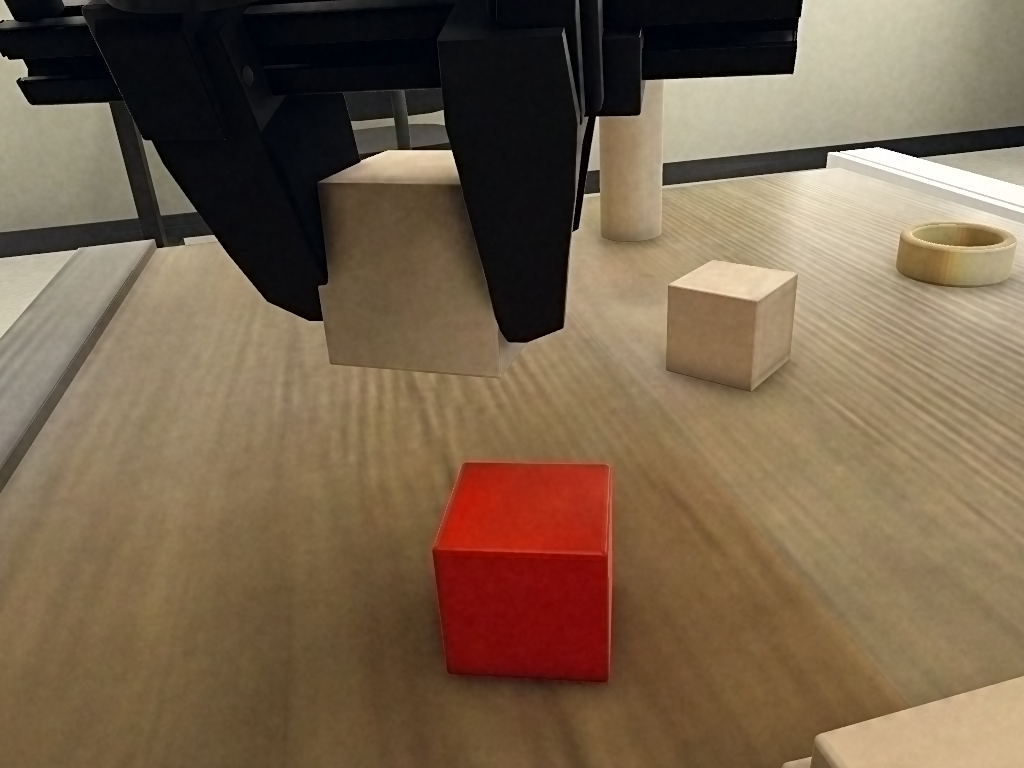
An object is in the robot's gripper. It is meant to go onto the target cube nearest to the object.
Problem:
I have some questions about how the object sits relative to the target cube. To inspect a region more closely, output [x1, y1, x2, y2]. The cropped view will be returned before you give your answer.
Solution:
[200, 60, 770, 630]
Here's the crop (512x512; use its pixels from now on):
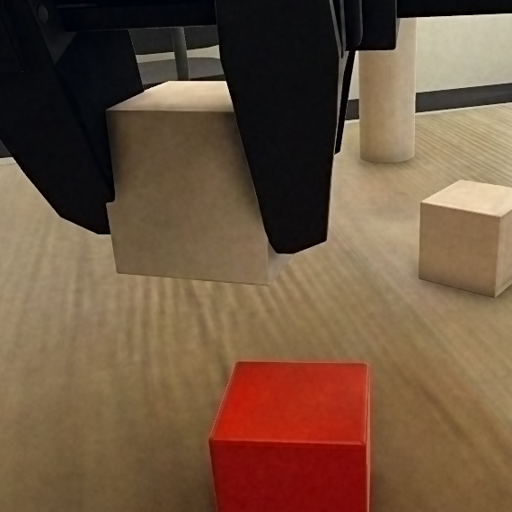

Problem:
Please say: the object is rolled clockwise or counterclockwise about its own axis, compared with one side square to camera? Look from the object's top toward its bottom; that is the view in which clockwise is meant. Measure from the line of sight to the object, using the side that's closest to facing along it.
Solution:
clockwise

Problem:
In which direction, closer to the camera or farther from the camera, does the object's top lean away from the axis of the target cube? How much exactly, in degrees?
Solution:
farther, 1°

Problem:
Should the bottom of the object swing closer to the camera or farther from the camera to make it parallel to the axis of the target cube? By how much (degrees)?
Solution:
farther, 1°

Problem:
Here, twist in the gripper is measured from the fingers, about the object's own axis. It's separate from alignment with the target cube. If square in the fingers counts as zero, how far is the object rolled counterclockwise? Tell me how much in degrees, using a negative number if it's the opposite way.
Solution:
-6

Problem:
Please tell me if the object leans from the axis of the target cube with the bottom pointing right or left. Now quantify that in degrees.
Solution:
left, 1°

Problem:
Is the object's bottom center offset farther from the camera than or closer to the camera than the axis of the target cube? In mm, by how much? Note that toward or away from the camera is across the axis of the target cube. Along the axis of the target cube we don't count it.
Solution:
farther, 6 mm

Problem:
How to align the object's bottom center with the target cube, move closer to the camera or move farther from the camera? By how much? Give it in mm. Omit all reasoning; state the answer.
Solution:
closer, 6 mm

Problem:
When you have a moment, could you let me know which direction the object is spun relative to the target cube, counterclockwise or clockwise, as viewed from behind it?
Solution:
Clockwise

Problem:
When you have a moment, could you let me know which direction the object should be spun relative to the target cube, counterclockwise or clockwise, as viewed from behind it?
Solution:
Counterclockwise
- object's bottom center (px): (221, 250)
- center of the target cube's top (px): (294, 397)
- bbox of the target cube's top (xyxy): [205, 358, 369, 444]
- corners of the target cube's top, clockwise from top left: (234, 358), (369, 360), (366, 444), (205, 439)
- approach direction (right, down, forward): [0.06, 0.90, 0.43]
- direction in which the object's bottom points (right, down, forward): [0.05, 0.91, 0.41]
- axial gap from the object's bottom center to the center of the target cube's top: 30 mm
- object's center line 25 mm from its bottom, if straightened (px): (207, 115)
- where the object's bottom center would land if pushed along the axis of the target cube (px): (234, 386)
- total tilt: 1°
